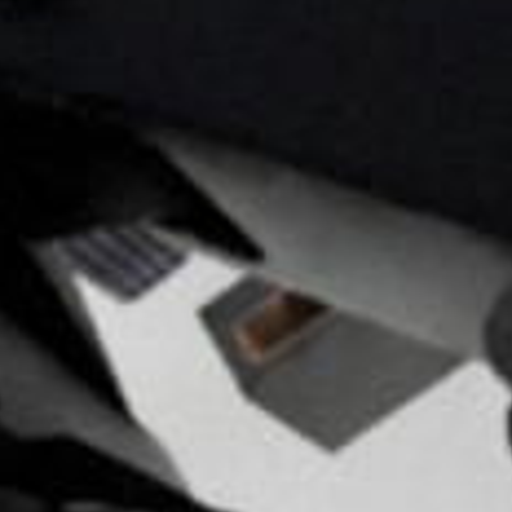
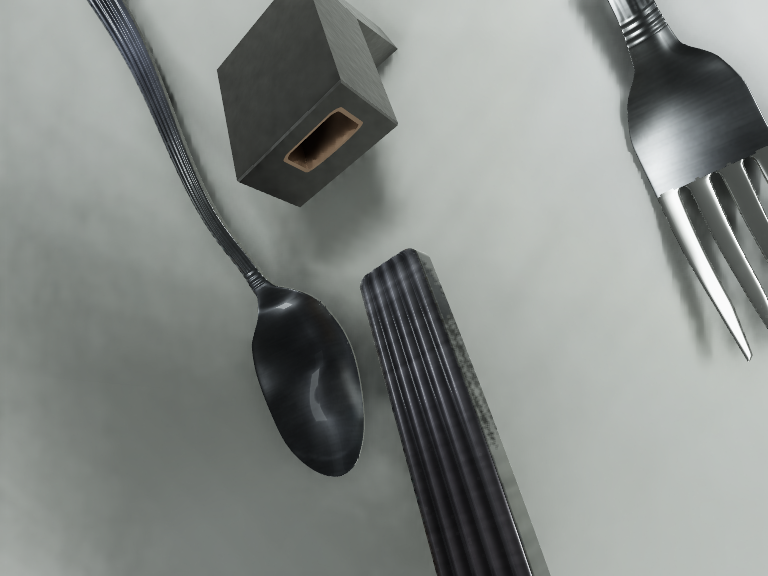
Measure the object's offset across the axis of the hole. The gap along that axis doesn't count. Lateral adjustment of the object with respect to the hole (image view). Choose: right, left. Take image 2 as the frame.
Left
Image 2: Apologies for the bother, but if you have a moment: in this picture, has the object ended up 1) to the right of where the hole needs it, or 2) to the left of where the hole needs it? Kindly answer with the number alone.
1
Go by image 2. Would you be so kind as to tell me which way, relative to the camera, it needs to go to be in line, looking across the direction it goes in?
Away from the camera
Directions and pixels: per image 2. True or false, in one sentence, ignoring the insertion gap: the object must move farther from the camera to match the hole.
True, it must move farther from the camera.
